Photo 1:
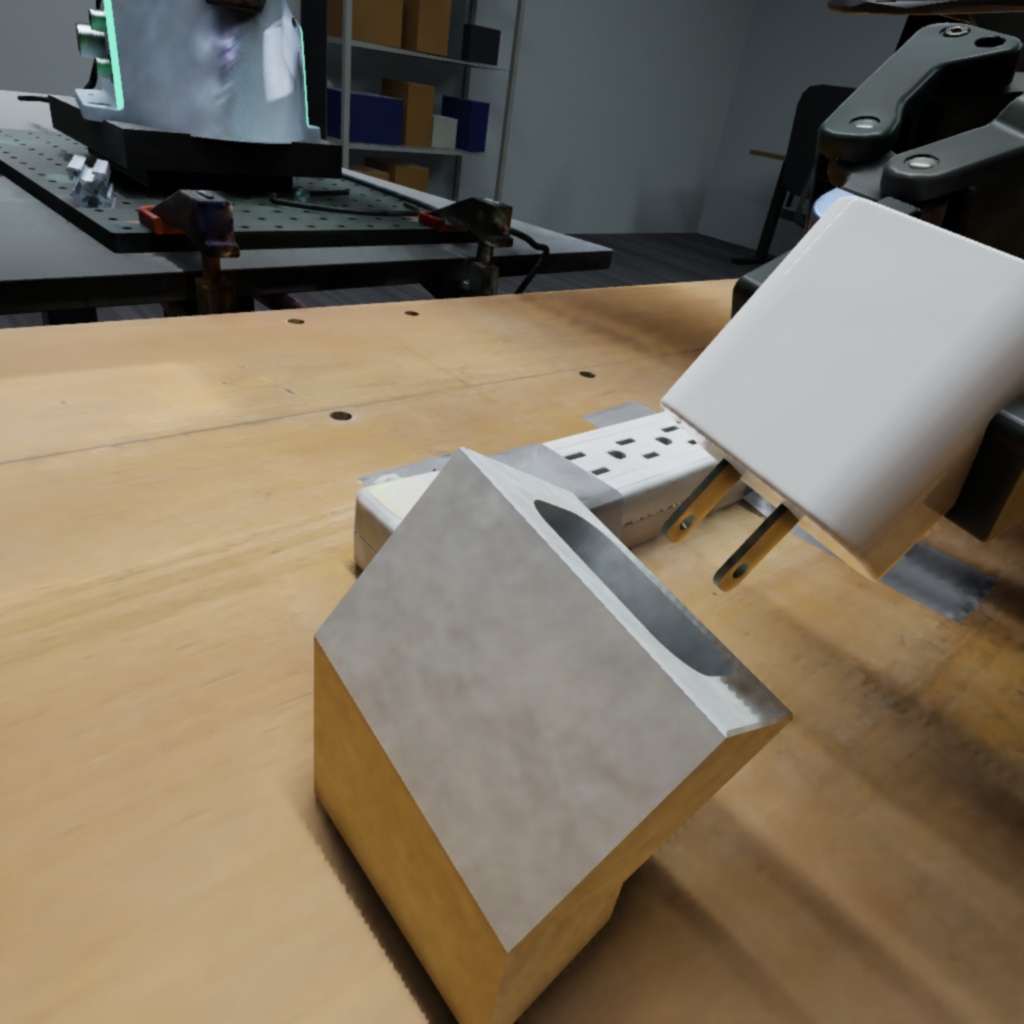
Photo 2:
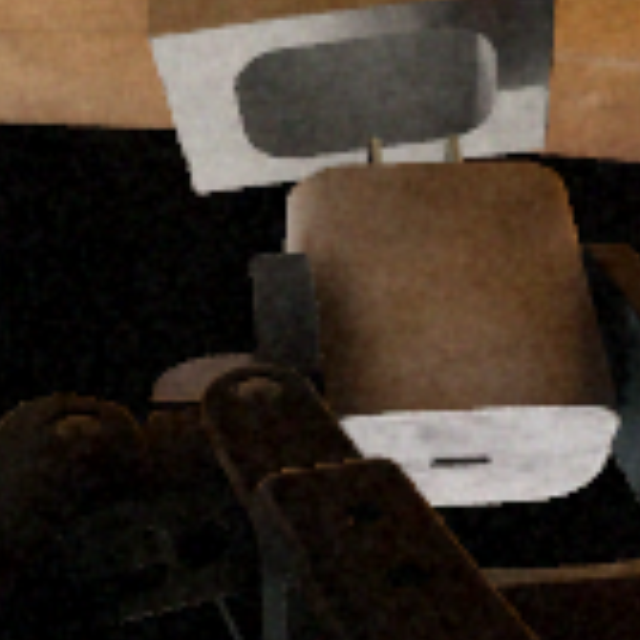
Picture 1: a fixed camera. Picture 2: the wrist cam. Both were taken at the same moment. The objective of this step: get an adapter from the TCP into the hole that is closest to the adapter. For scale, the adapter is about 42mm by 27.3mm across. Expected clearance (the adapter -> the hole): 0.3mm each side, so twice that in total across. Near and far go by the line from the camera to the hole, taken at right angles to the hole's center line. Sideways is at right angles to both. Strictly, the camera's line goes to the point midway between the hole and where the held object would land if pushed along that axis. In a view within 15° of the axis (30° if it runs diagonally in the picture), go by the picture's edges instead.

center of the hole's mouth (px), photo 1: [631, 583]
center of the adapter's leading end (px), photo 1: [692, 562]
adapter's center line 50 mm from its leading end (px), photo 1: [917, 321]
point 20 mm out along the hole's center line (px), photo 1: [709, 496]
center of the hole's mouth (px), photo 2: [367, 96]
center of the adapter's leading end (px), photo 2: [411, 143]
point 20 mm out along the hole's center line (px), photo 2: [382, 191]
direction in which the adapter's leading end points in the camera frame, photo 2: [-0.06, -0.81, 0.58]
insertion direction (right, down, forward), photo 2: [-0.08, -0.85, 0.53]
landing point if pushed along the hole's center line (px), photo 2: [403, 97]
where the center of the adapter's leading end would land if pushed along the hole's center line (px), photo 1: [651, 606]
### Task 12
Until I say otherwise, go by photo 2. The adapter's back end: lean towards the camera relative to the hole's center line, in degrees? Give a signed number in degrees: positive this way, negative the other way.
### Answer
3.8
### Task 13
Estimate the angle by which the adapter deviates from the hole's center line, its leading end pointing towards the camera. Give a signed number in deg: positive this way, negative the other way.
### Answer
-3.8
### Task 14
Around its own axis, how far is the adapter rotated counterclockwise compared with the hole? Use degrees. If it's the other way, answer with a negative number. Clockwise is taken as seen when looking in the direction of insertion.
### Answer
-8.3
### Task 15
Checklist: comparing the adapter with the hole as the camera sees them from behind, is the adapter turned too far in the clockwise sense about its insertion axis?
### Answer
Yes
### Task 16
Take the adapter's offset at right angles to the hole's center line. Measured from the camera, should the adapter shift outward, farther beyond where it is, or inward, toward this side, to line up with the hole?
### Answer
Inward
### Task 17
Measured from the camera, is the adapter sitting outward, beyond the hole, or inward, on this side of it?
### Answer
Outward
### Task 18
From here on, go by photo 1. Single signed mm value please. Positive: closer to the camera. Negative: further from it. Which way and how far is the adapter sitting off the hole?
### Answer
3.2
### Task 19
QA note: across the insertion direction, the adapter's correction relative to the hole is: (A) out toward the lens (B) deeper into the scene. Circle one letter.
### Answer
B
